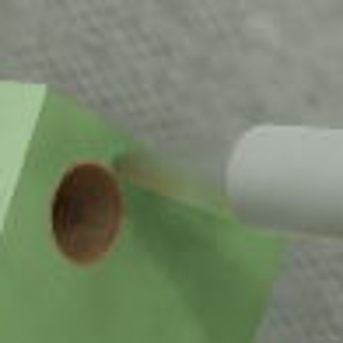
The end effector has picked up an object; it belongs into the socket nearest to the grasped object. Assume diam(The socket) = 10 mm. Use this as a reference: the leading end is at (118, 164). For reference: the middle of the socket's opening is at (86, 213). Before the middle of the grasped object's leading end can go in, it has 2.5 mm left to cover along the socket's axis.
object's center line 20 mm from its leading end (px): (269, 179)
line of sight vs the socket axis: 47 degrees
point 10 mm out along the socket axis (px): (160, 220)
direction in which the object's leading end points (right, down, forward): [-0.76, -0.06, 0.64]
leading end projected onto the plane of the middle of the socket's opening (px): (99, 162)
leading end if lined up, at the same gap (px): (104, 215)
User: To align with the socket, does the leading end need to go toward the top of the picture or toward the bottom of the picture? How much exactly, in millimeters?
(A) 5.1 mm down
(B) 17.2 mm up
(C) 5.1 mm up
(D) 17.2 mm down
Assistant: A
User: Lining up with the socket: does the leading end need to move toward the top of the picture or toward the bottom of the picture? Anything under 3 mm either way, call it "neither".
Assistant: down
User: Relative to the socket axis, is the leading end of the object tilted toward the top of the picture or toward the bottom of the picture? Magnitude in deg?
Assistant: 0 degrees
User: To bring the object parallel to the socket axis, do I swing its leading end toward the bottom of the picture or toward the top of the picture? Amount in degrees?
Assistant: 0 degrees
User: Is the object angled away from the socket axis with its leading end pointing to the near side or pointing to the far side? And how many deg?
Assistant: 0 degrees
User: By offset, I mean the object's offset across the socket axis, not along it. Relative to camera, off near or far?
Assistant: Far
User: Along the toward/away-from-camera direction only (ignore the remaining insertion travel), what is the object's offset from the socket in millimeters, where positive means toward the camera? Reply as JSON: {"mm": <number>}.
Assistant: {"mm": -1.2}
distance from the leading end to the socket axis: 5.3 mm
